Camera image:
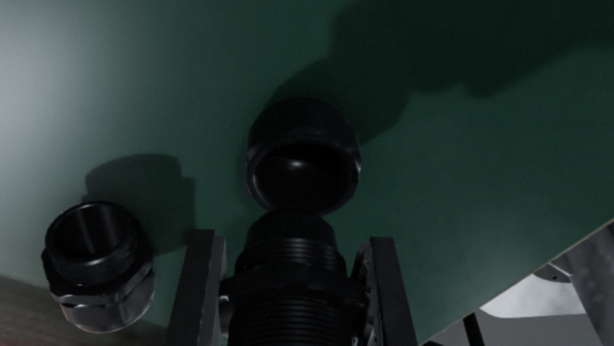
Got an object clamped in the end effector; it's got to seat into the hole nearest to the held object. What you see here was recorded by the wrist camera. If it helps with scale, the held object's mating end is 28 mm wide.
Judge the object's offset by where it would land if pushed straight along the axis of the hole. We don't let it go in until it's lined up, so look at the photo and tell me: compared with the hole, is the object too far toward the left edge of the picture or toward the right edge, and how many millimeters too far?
Toward the left edge, 4.1 mm

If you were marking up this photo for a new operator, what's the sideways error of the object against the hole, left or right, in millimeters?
Left, 4.1 mm

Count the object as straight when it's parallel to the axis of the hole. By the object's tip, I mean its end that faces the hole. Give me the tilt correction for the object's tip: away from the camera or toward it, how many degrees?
Away from the camera, 6.7°

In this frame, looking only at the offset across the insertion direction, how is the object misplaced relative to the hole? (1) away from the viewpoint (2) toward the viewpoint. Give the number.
1
